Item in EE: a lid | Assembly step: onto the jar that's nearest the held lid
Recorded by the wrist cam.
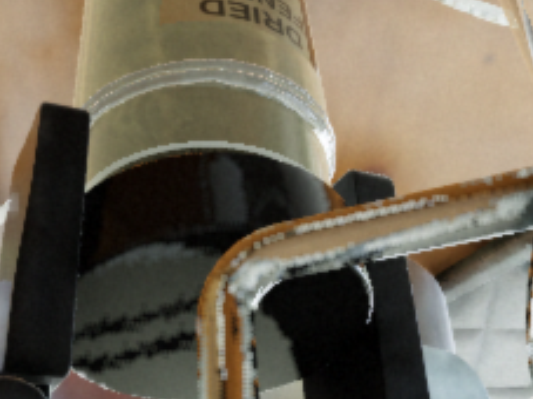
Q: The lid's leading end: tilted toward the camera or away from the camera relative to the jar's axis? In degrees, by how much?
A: away, 1 deg
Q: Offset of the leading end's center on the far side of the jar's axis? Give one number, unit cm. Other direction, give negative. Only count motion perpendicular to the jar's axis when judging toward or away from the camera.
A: +0.03
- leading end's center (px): (201, 253)
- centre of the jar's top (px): (202, 229)
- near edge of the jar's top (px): (199, 140)
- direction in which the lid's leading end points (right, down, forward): [-0.05, -0.69, 0.73]
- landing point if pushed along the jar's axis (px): (200, 230)
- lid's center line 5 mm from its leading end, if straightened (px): (202, 282)
